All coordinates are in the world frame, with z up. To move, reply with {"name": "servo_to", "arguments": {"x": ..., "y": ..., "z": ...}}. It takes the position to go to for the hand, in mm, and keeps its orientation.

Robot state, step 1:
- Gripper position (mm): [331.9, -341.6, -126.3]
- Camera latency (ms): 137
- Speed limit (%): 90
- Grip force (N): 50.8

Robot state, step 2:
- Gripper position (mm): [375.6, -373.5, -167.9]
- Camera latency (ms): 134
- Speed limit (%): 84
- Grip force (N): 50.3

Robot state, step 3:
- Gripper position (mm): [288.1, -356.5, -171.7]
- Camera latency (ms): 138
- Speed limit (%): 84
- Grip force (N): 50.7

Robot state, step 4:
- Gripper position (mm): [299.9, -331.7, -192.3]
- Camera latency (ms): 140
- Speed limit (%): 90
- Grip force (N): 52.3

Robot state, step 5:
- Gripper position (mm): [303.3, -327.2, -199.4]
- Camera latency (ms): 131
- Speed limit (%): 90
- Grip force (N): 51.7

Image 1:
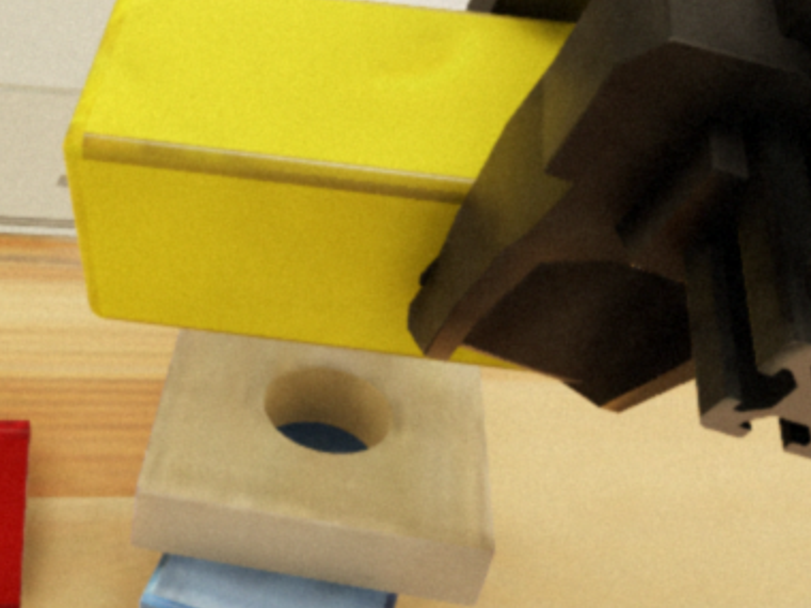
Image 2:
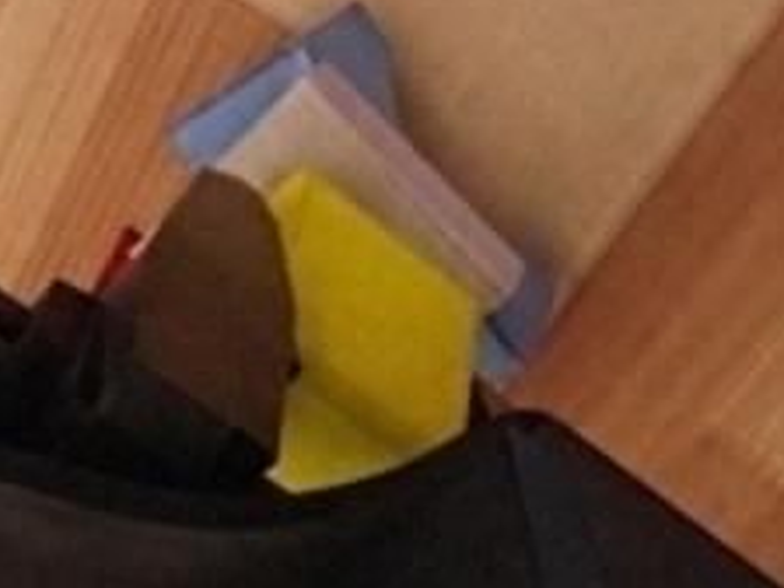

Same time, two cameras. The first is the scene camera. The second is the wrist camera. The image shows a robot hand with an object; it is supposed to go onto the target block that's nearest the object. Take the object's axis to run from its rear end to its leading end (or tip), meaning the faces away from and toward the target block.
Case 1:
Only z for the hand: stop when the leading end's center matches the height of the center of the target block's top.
{"name": "servo_to", "arguments": {"x": 303.3, "y": -327.2, "z": -223.1}}
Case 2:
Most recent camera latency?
131 ms
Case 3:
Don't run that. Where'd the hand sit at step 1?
[331.9, -341.6, -126.3]
